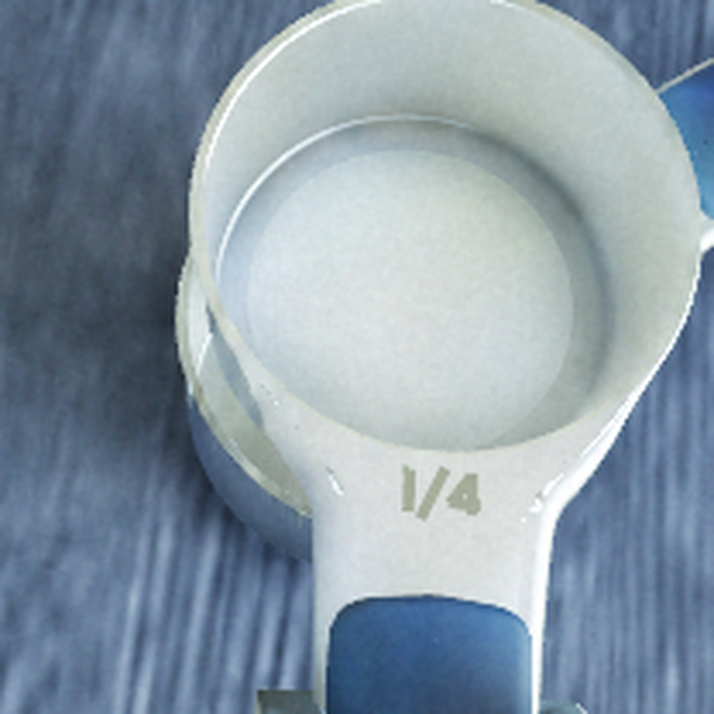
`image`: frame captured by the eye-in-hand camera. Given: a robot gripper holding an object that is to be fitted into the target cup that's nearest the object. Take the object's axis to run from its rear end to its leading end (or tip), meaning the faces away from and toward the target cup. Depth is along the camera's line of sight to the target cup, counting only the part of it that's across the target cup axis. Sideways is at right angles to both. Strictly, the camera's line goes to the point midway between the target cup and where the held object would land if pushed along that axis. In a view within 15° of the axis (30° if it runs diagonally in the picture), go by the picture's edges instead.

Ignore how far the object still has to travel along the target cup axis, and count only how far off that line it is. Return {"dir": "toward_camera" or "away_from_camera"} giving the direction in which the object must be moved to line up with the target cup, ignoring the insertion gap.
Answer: {"dir": "away_from_camera"}

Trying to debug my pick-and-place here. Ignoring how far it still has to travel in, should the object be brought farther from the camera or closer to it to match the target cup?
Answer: Farther

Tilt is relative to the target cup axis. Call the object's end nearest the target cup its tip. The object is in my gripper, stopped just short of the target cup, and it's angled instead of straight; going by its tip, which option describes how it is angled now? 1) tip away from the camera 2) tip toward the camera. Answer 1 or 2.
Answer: 1
